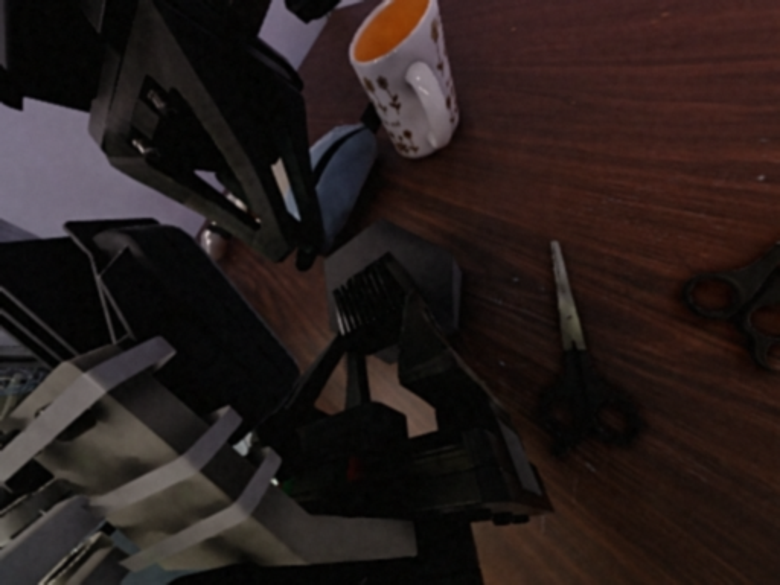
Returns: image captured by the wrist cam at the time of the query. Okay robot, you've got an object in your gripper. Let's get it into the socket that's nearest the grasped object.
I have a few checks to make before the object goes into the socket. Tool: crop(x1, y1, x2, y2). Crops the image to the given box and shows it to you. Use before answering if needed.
crop(280, 230, 480, 430)
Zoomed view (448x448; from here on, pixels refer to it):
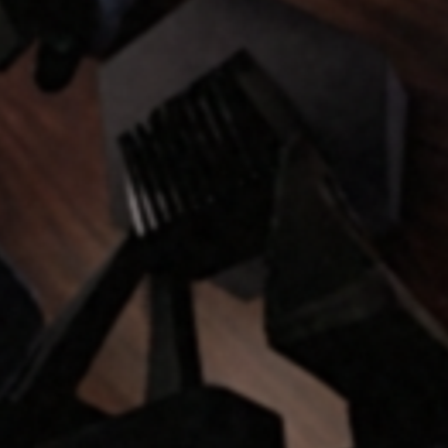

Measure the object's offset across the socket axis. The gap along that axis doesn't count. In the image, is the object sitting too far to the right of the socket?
Yes

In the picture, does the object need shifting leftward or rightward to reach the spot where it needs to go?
It needs shifting leftward.

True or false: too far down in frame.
True

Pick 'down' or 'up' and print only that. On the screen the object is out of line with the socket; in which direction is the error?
down

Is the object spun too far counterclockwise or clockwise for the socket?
Clockwise

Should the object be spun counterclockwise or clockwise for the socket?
Counterclockwise

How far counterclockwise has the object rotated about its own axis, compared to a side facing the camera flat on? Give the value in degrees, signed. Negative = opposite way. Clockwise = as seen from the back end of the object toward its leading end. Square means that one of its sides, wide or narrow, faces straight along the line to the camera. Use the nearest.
-24.8

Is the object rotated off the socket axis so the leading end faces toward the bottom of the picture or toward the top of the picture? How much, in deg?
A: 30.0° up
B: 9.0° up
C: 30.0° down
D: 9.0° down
B

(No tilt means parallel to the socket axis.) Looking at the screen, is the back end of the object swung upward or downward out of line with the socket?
downward

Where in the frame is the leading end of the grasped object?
(220, 176)

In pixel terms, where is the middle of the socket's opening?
(236, 145)

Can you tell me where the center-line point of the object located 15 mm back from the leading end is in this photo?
(206, 196)

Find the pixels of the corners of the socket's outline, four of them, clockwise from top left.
(140, 119), (254, 40), (339, 174), (220, 243)

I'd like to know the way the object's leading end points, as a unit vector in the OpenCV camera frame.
[0.21, -0.31, 0.93]

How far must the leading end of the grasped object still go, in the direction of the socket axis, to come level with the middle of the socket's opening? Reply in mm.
Hard to tell at this size: roughly 24 to 44 mm. A closer look would settle it.

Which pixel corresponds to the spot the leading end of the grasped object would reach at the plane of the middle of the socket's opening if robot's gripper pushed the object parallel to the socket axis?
(246, 153)

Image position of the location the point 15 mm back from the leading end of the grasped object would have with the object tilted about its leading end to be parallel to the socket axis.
(206, 188)
